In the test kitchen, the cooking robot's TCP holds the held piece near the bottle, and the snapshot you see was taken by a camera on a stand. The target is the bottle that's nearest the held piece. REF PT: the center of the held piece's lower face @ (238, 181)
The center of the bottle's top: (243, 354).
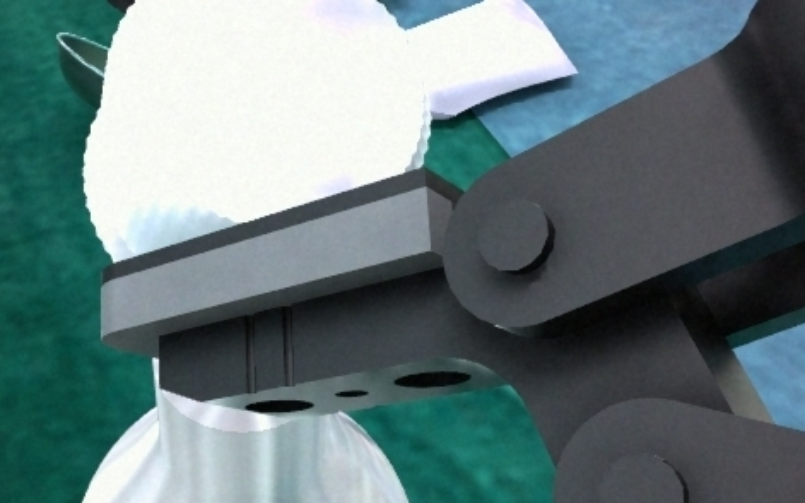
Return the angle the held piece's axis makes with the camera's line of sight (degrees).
26
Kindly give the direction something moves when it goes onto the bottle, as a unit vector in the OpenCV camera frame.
[-0.01, 0.60, 0.80]
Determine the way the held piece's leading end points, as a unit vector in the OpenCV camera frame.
[-0.21, 0.26, 0.94]
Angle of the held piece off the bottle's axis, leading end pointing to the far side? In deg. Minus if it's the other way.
22
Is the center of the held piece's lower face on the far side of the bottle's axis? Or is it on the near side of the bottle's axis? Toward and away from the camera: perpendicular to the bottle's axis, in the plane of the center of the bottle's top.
Near side
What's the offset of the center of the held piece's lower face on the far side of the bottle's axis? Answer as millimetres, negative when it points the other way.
-3
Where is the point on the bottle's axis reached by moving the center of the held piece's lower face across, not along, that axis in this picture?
(236, 165)
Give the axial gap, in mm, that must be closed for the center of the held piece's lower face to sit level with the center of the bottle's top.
37 mm
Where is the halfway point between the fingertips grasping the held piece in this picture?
(205, 140)
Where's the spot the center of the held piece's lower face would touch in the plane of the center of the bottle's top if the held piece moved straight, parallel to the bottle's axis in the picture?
(244, 369)
